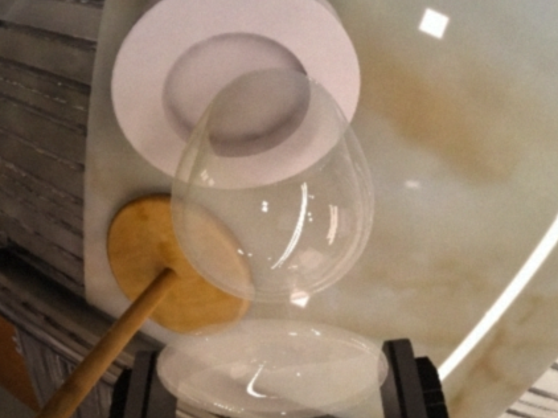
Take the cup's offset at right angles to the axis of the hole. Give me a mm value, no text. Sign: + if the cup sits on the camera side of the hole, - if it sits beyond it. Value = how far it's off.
-12
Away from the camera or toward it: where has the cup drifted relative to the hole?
Away from it
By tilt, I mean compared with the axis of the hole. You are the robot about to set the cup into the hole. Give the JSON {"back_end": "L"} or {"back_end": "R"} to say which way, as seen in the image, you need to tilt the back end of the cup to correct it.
{"back_end": "R"}
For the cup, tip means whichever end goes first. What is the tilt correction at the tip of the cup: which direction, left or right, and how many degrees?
Left, 6°
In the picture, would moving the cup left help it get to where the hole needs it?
Yes
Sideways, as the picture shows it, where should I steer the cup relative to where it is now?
Further left
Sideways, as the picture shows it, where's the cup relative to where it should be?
Too far right
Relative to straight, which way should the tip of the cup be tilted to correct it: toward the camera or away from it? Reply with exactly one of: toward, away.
toward
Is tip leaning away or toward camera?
away
